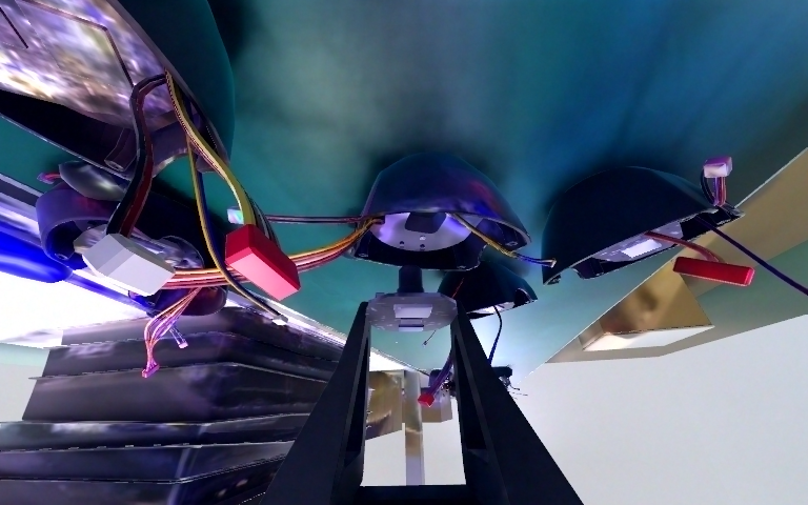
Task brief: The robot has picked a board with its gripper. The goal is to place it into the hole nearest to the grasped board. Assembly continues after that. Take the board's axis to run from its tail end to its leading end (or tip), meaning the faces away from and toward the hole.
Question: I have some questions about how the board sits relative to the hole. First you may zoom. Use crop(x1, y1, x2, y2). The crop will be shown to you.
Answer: crop(300, 190, 470, 360)
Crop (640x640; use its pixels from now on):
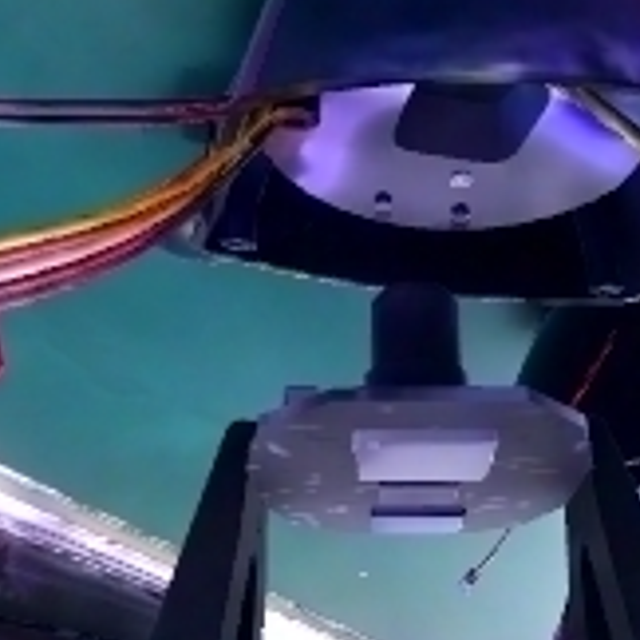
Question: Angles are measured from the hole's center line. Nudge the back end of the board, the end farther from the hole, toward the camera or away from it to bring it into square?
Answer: Toward the camera
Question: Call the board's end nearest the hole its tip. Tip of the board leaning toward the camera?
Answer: Yes
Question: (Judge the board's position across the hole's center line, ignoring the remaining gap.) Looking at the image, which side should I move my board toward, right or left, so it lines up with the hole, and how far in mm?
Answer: Right, 9.5 mm
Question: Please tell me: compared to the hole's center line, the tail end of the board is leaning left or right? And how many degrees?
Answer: 1° left
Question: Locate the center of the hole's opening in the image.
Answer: (469, 117)
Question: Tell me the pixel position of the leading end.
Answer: (414, 296)
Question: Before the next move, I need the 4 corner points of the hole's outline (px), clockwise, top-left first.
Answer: (425, 60), (562, 85), (508, 167), (384, 147)
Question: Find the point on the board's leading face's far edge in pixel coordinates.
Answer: (416, 314)
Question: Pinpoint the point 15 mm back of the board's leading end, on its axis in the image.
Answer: (416, 403)
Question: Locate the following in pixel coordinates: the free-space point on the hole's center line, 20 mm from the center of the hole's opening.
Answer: (478, 230)
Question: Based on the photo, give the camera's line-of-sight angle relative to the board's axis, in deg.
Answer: 66
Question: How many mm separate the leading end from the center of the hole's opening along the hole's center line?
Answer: 30.1 mm
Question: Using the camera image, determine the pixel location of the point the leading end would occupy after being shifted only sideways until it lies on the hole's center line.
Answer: (483, 294)
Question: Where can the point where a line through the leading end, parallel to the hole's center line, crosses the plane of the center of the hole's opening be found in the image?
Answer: (407, 120)
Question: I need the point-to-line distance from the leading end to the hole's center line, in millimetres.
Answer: 9.5
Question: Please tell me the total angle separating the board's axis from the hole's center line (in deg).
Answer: 3
